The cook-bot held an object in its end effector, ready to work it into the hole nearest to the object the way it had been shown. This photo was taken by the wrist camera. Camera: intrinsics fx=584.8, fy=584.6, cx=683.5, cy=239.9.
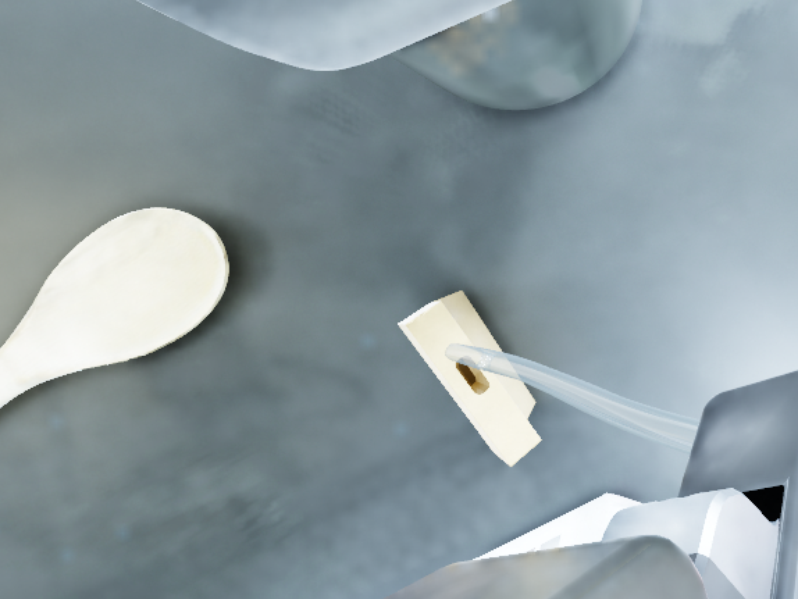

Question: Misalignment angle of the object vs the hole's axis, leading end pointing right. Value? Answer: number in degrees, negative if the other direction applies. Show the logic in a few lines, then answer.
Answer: Leading end at (465, 356)
50 mm back along its center line: (520, 368)
If it were straight, that would be at (496, 365)
The difference has a component of 24.4 px right
At about 3.44 px/mm, that's 24.4 / 3.44 = 7.1 mm
Its tail end leans asin(7.1 / 50) = 8° that way, so its leading end points left
Final answer: -8
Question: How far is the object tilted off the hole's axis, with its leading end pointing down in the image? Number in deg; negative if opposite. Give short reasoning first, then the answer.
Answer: Leading end at (465, 356)
50 mm back along its center line: (520, 368)
If it were straight, that would be at (496, 365)
The difference has a component of 3.8 px down in the image
At about 3.46 px/mm, that's 3.8 / 3.46 = 1.1 mm
Its tail end leans asin(1.1 / 50) = 1° that way, so its leading end points up in the image
Final answer: -1
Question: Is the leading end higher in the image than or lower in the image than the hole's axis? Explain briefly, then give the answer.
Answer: Leading end at (465, 356), hole at (472, 375)
Gap along the axis ≈ 20.2 mm
Pushed straight in, it lands at (455, 353)
Its miss has a component of 22.5 px up in the image
Scale that way ≈ 2.58 px/mm
Offset = 22.5 / 2.58 = 8.7 mm
Final answer: higher
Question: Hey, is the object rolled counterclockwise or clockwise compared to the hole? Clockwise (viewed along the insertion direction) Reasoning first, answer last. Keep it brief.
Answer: Across its leading end, its midline runs from (462, 363) to (468, 349)
Matched to the hole, that would run from (458, 360) to (471, 351)
So it's rolled about 33° counterclockwise
Final answer: counterclockwise
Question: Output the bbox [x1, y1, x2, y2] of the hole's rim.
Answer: [455, 355, 489, 394]
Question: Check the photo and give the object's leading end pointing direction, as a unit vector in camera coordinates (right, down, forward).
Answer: [-0.62, 0.08, 0.78]
